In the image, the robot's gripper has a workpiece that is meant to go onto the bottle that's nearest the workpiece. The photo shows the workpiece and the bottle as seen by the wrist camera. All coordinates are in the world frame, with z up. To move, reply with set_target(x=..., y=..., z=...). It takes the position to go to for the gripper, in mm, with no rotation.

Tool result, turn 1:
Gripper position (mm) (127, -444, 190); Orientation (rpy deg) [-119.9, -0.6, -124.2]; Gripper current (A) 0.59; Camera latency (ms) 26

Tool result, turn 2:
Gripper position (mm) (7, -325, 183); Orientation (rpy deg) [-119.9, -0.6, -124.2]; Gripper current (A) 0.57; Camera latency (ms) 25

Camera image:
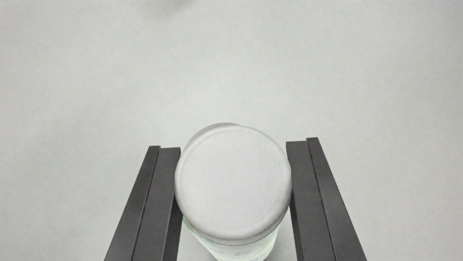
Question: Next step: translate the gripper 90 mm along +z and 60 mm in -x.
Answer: set_target(x=-53, y=-325, z=273)
